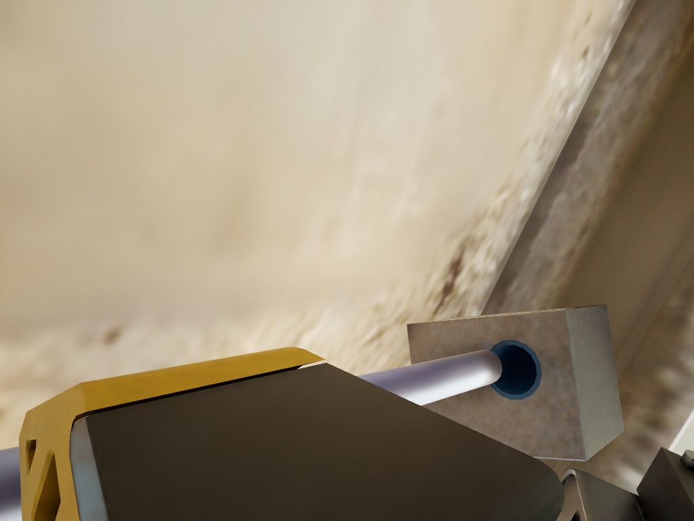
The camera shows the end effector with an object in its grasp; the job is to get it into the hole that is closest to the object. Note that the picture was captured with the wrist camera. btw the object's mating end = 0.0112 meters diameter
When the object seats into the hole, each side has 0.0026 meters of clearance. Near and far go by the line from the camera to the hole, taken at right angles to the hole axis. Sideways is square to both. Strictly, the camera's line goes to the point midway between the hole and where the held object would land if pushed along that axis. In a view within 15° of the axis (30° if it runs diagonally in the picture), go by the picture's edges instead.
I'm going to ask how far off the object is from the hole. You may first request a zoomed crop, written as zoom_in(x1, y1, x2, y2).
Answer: zoom_in(410, 290, 580, 460)
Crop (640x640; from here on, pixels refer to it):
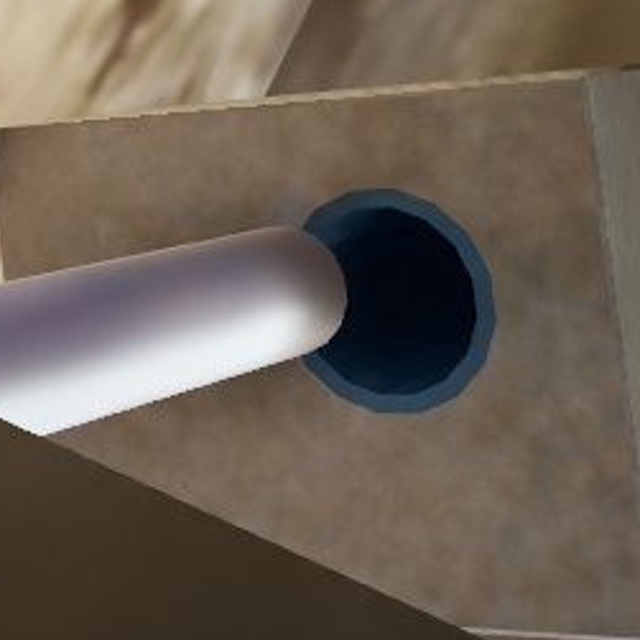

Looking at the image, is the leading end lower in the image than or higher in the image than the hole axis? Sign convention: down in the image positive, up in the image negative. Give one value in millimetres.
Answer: -3.3

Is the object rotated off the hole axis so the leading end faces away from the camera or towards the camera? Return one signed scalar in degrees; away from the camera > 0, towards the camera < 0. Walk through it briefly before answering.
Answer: Leading end at (287,289)
30 mm back along its center line: (117,334)
If it were straight, that would be at (120,336)
The difference has a component of 1.9 px away from the camera
At about 10.95 px/mm, that's 1.9 / 10.95 = 0.2 mm
Its back end leans asin(0.2 / 30) = 0° that way
Answer: 0

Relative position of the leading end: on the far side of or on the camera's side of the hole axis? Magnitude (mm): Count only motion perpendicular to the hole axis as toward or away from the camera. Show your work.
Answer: Leading end at (287,289), hole at (385,301)
Gap along the axis ≈ 3.2 mm
Pushed straight in, it lands at (302,285)
Its miss has a component of 72.6 px away from the camera
Scale that way ≈ 10.31 px/mm
Offset = 72.6 / 10.31 = 7.0 mm
Answer: far side, 7.0 mm
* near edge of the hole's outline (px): (471,275)
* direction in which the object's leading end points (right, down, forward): [0.63, 0.02, 0.78]
